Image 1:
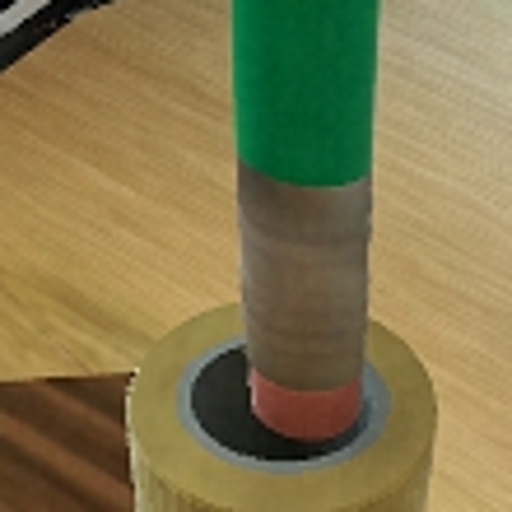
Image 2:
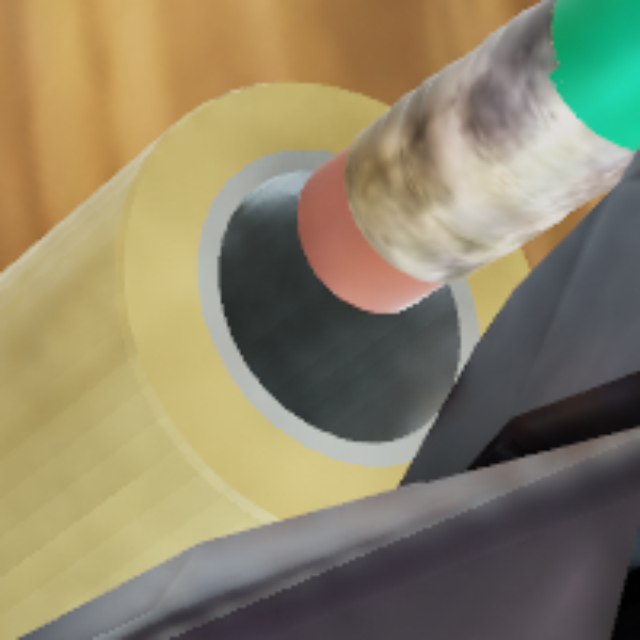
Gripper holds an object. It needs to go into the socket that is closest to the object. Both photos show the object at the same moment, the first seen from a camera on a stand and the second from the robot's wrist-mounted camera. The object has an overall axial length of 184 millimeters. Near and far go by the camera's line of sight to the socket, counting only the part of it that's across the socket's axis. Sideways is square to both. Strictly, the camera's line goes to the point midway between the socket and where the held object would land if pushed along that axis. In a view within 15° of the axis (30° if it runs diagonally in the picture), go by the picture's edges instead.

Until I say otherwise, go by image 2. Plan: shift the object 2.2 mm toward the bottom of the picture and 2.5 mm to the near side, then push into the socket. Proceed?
Yes. It's already straight, so go ahead.
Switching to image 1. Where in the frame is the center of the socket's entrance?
(282, 397)
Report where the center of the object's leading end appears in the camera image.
(305, 411)
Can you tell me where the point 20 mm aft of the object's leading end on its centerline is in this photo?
(307, 213)
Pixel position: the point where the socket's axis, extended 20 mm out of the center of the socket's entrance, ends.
(287, 204)
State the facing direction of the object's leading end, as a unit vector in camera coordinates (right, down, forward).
[-0.11, 0.70, 0.70]
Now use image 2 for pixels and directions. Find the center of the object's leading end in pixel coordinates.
(357, 241)
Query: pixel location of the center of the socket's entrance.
(340, 305)
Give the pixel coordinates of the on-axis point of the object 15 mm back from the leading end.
(504, 138)
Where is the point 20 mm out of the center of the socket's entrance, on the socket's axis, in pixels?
(536, 160)
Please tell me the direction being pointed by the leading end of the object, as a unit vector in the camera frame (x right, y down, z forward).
[-0.55, 0.48, 0.68]
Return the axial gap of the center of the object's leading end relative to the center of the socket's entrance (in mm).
1.1
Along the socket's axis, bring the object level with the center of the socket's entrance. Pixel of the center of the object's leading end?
(346, 249)
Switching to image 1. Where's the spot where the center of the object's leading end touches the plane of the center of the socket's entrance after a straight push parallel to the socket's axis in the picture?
(305, 421)
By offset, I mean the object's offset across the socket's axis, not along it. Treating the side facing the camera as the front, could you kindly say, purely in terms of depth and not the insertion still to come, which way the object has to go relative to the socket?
Toward the back
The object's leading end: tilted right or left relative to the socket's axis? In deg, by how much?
1 deg right
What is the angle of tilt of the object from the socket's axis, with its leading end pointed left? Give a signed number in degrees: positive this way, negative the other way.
-1
